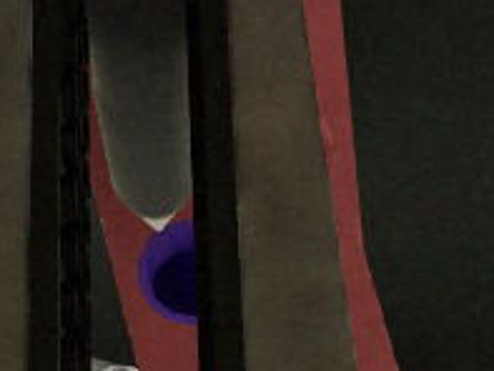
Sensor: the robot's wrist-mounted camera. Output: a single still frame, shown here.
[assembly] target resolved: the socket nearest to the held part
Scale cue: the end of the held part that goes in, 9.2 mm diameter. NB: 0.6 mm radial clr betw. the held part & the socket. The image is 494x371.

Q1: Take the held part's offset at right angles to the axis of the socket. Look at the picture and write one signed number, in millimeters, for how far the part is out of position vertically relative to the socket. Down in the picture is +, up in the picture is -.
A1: -4.2 mm
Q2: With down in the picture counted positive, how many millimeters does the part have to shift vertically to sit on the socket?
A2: 4.2 mm
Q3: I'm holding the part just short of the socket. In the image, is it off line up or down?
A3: up
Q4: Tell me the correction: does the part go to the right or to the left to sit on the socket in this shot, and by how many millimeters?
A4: To the right, 3.5 millimeters
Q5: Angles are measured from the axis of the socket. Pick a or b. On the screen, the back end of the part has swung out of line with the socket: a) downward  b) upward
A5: b
